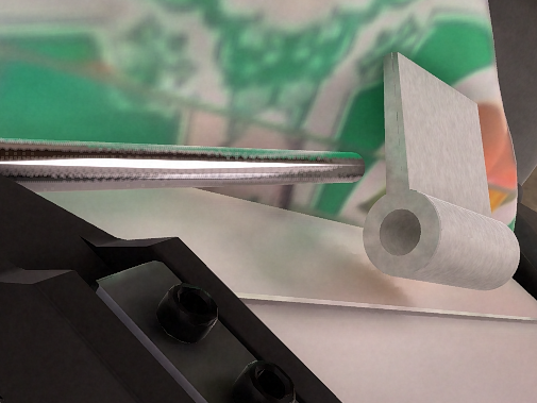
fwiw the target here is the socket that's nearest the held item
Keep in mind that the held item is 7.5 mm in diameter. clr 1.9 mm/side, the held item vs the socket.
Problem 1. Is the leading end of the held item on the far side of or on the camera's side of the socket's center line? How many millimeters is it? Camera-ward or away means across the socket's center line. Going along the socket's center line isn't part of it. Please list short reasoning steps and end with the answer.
Leading end at (352, 167), socket at (399, 232)
Gap along the axis ≈ 3.6 mm
Pushed straight in, it lands at (359, 170)
Its miss has a component of 57.0 px away from the camera
Scale that way ≈ 3.38 px/mm
Offset = 57.0 / 3.38 = 16.9 mm
Answer: 16.9 mm to the far side
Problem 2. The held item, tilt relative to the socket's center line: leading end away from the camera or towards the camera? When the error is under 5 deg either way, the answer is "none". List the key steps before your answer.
Leading end at (352, 167)
50 mm back along its center line: (223, 166)
If it were straight, that would be at (209, 115)
The difference has a component of 24.2 px towards the camera
At about 3.45 px/mm, that's 24.2 / 3.45 = 7.0 mm
Its tail end leans asin(7.0 / 50) = 8° that way, so its leading end points away from the camera
Answer: away
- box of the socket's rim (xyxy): [379, 208, 420, 255]
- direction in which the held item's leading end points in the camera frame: [0.58, -0.05, 0.81]
